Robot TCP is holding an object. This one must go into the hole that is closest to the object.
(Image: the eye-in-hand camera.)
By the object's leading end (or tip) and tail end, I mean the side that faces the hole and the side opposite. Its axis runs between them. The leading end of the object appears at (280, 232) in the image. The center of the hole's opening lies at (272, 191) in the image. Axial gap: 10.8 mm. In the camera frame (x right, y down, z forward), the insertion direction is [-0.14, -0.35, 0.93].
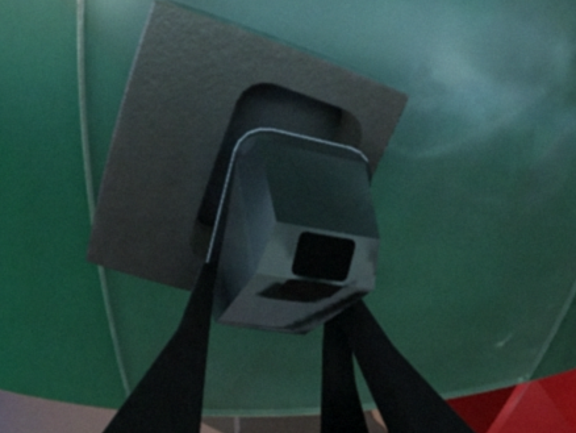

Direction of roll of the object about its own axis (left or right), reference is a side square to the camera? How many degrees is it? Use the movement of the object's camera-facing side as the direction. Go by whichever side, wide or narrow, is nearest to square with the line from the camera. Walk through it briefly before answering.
Across its leading end, its midline runs from (216, 220) to (341, 242)
Square to the camera, that would run from (216, 244) to (344, 219)
So it's rolled about 25° right
=> Right, 25°

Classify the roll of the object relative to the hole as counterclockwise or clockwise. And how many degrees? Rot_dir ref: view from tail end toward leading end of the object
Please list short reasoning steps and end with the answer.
Across its leading end, its midline runs from (216, 220) to (341, 242)
Matched to the hole, that would run from (217, 214) to (339, 247)
So it's rolled about 6° counterclockwise
=> Counterclockwise, 6°

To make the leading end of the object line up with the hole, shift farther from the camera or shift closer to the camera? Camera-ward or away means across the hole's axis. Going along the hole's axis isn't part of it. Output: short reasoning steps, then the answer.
Leading end at (280, 232), hole at (272, 191)
Gap along the axis ≈ 10.8 mm
Pushed straight in, it lands at (277, 217)
Its miss has a component of 26.4 px farther from the camera
Scale that way ≈ 2.5 px/mm
Offset = 26.4 / 2.5 = 10.6 mm
=> Closer

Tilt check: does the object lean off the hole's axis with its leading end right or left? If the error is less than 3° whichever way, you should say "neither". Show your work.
Leading end at (280, 232)
30 mm back along its center line: (292, 289)
If it were straight, that would be at (294, 286)
The difference has a component of 2.5 px left
At about 3.59 px/mm, that's 2.5 / 3.59 = 0.7 mm
Its tail end leans asin(0.7 / 30) = 1° that way, so its leading end points right
=> neither

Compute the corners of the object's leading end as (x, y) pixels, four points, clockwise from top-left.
(241, 120), (376, 152), (311, 315), (197, 299)

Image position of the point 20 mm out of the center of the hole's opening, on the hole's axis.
(279, 218)

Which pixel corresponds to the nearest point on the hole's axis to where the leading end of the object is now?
(276, 205)
